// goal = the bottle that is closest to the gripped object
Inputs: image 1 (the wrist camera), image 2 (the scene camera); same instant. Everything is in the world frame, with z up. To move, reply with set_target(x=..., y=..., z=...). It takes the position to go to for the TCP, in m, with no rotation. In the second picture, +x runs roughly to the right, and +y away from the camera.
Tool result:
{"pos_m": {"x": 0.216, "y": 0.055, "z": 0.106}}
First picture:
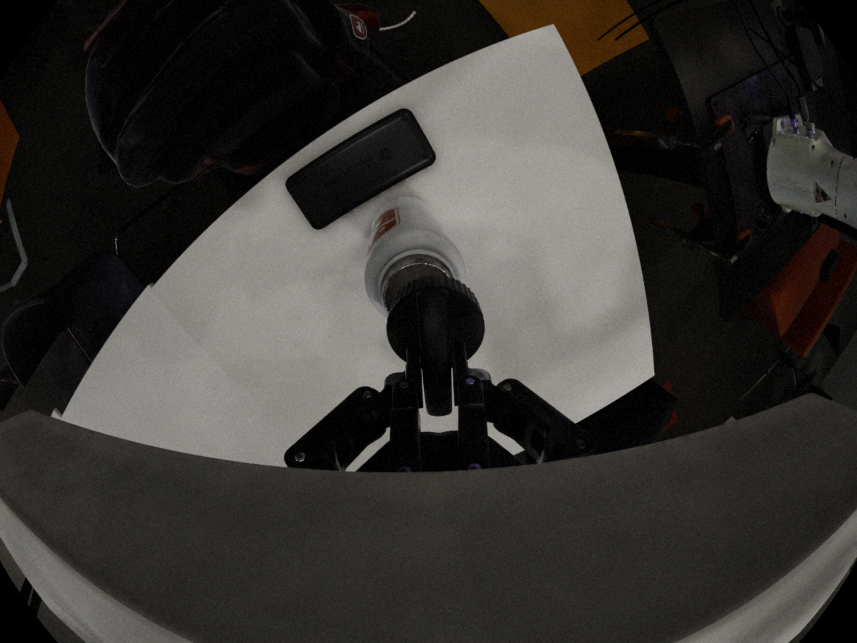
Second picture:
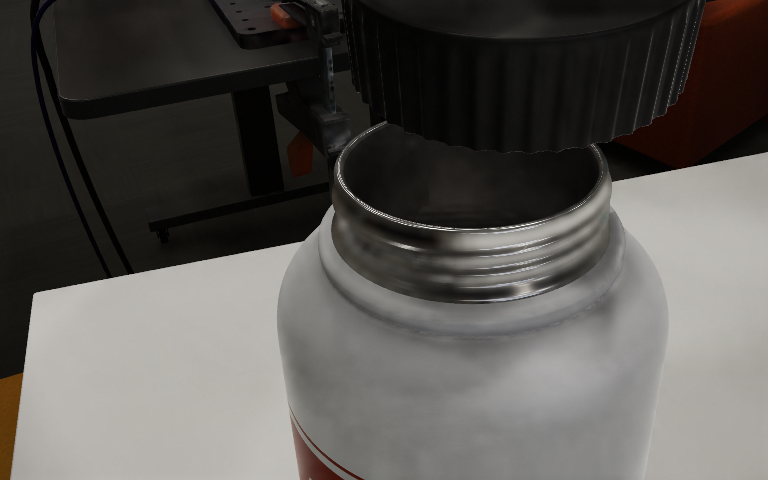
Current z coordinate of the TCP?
0.106

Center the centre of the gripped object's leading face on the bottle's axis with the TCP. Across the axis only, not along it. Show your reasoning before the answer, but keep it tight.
Now at {"x": 0.216, "y": 0.055, "z": 0.106}
Move by {"x": -0.009, "y": -0.009, "z": 0.000}
x: 0.216 - 0.009 = 0.207
y: 0.055 - 0.009 = 0.046
z: 0.106 + 0.000 = 0.106
Answer: set_target(x=0.207, y=0.046, z=0.106)

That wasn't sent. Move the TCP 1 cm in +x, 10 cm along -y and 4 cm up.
set_target(x=0.226, y=-0.045, z=0.146)
